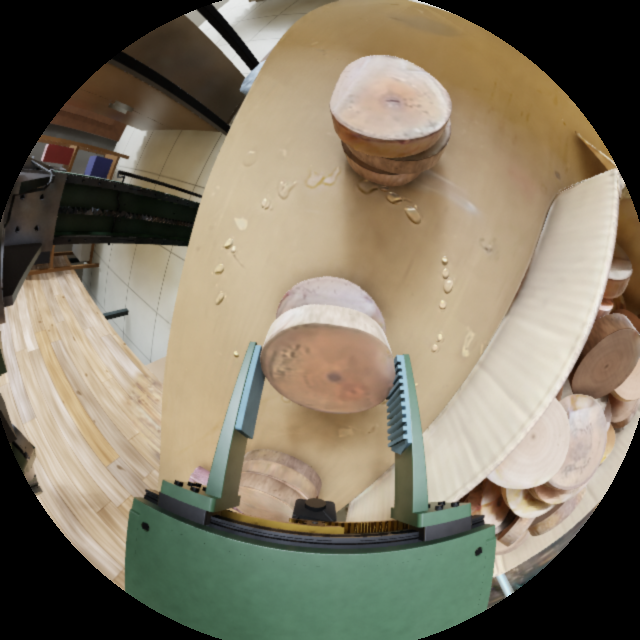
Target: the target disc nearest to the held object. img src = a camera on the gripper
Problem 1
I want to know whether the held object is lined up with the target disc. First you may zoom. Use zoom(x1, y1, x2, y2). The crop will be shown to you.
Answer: zoom(160, 190, 420, 450)
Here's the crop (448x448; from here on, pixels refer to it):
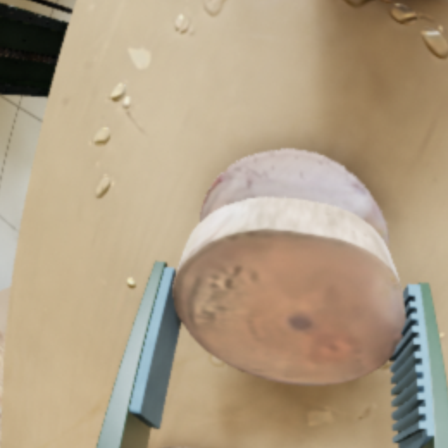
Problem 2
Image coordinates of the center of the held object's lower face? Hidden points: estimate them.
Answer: (289, 285)
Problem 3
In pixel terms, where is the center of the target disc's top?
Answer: (289, 245)
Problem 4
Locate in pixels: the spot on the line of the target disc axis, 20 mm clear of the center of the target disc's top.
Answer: (276, 261)
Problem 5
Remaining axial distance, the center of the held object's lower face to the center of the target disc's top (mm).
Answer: 11.8 mm
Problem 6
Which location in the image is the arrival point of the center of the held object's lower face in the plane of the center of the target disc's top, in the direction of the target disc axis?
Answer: (296, 274)
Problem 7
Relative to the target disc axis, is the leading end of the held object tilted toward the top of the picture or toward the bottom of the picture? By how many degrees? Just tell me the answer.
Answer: 18° up
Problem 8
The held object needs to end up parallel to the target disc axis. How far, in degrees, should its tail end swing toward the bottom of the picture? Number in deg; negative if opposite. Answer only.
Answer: -18
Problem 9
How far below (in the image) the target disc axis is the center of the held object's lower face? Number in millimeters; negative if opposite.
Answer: 10.6
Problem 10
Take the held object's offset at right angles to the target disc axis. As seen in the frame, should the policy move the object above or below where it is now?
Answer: Above
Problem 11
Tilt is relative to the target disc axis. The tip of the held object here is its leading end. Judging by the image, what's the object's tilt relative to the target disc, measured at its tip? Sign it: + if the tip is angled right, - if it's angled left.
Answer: -7°
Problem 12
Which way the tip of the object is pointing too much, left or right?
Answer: It points too much to the left.
